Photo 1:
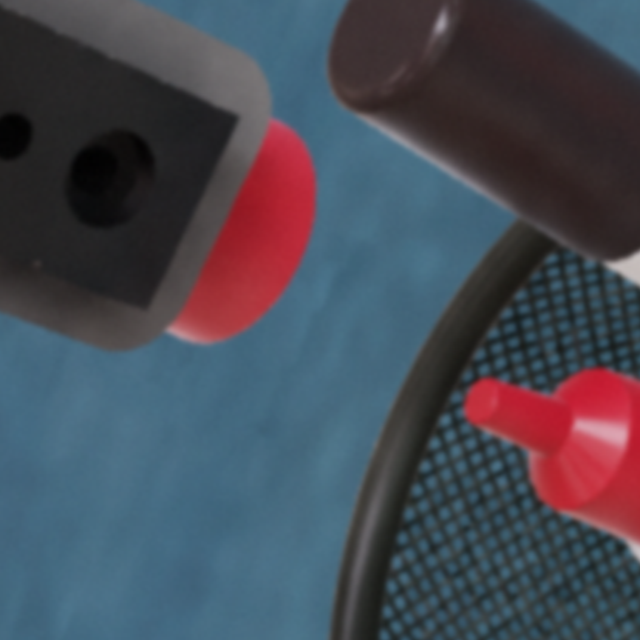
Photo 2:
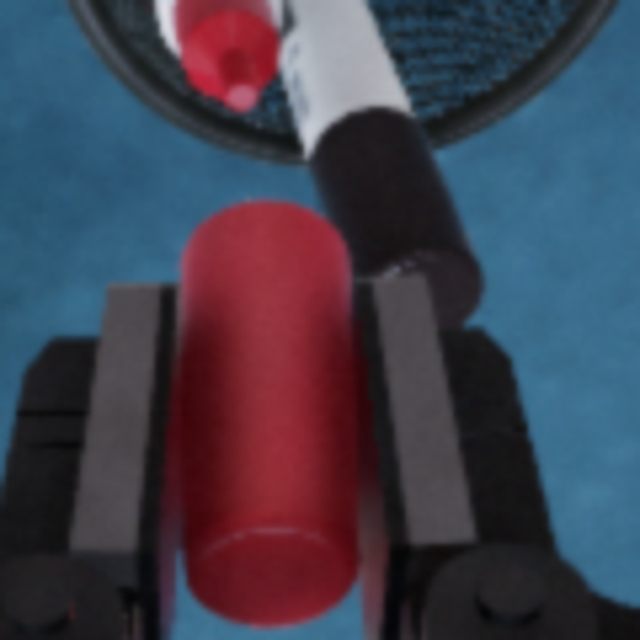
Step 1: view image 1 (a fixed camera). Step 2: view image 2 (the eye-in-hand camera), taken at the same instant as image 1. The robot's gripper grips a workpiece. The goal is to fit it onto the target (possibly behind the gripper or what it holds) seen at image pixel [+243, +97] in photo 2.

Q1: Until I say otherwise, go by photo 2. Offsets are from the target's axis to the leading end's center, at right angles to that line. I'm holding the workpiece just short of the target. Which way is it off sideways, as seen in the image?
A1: Left.
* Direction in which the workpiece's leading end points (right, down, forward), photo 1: [0.61, 0.30, 0.73]
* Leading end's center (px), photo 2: (264, 268)
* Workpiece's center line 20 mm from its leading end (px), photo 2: (268, 393)
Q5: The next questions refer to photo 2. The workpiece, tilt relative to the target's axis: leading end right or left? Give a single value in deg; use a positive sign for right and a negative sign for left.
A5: 8
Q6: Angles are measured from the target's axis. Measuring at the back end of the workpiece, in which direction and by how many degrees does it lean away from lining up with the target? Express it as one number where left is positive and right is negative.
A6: +8°
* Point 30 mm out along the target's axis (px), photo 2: (288, 235)
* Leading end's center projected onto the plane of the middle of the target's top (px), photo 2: (226, 138)
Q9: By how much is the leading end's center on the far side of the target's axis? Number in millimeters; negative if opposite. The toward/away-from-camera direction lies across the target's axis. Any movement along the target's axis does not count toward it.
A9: 4.7
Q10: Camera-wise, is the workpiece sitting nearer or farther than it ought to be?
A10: farther
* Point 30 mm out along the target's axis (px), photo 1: (166, 279)
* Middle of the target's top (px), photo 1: (478, 400)
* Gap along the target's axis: 27.7 mm
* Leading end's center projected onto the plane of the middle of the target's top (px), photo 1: (519, 346)
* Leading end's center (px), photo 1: (234, 231)
